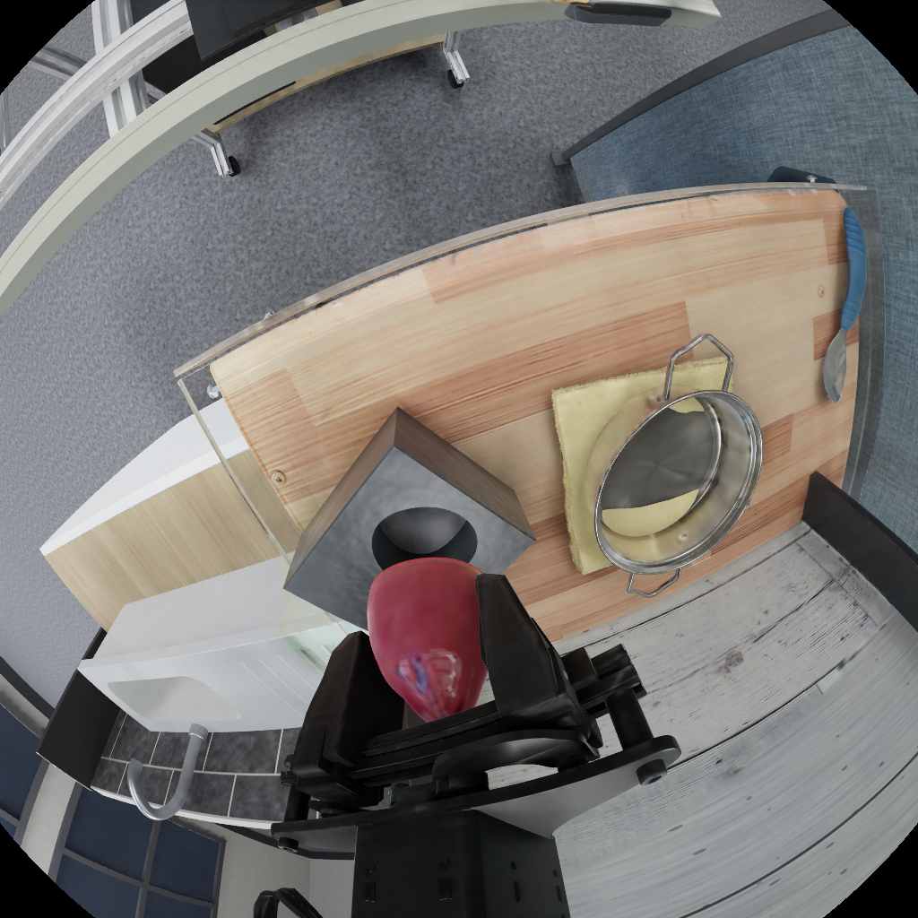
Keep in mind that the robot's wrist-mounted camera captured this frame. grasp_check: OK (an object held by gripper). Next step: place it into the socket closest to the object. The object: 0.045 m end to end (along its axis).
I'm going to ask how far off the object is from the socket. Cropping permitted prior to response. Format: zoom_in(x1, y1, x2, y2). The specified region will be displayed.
zoom_in(230, 350, 570, 690)
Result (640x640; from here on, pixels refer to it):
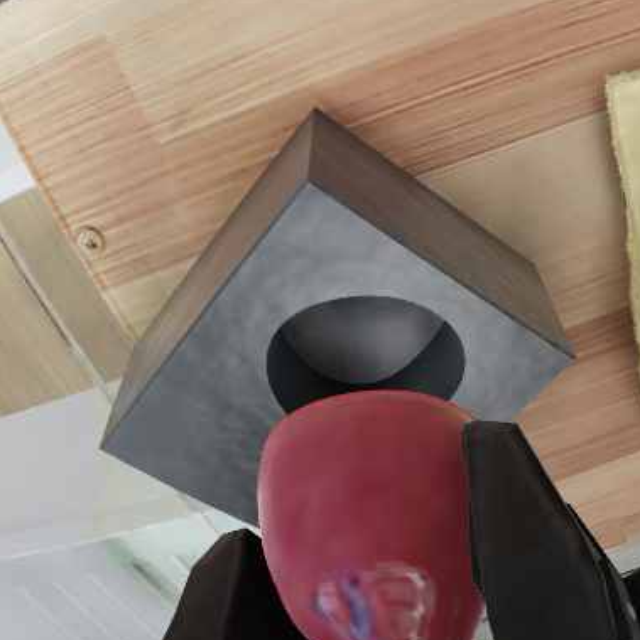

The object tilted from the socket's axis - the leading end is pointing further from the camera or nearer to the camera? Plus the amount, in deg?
1° nearer

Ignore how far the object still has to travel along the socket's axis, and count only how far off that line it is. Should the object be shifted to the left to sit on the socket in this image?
Yes

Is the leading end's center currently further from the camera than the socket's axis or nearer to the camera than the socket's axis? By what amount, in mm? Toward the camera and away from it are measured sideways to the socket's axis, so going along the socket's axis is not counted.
2.3 mm nearer

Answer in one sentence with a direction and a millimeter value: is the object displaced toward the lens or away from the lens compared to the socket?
It is displaced 2.3 mm toward the lens.
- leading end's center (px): (376, 477)
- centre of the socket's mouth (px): (365, 379)
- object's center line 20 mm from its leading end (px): (383, 566)
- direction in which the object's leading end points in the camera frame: [-0.11, -0.45, 0.88]
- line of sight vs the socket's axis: 39°
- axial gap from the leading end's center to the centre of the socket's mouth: 31.7 mm
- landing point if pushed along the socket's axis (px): (368, 370)
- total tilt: 1°
